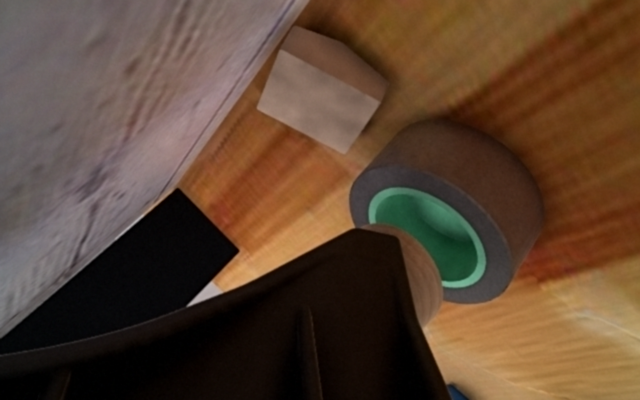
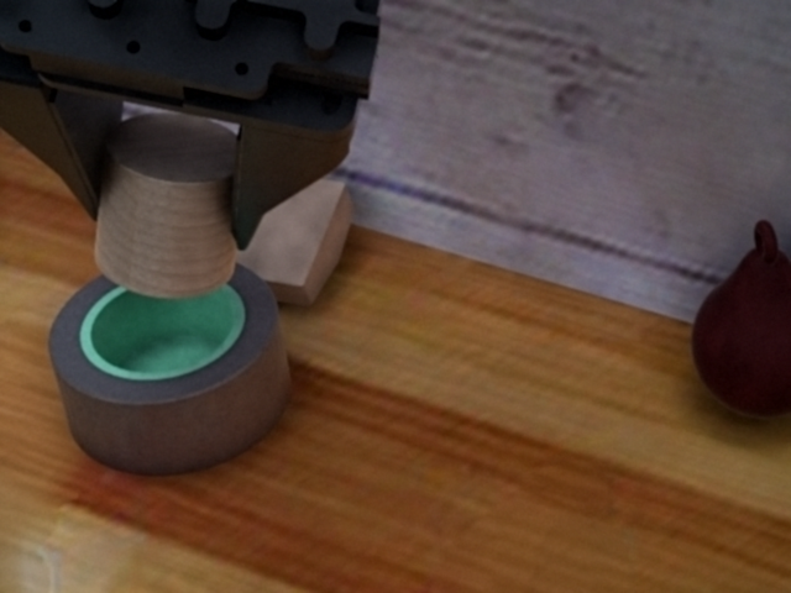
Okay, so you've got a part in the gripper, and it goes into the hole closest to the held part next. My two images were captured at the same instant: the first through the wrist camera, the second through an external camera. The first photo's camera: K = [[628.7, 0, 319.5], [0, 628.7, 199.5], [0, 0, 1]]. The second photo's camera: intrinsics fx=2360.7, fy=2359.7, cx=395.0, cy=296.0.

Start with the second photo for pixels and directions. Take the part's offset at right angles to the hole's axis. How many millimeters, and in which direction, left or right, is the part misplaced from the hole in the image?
3.4 mm, right
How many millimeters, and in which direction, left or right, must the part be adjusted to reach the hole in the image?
3.4 mm, left
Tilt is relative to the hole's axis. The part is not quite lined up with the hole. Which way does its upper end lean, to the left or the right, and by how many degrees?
To the right, 16°
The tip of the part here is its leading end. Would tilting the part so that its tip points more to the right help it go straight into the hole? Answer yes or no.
yes
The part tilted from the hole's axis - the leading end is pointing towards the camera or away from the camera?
towards
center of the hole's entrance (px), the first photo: [424, 239]
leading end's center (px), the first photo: [393, 275]
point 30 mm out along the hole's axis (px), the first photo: [367, 315]
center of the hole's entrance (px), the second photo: [162, 324]
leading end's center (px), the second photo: [164, 261]
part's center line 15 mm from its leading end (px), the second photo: [171, 202]
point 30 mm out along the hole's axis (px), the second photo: [138, 218]
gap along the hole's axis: 17.8 mm
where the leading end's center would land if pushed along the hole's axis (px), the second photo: [178, 323]
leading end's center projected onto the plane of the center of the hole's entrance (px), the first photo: [425, 231]
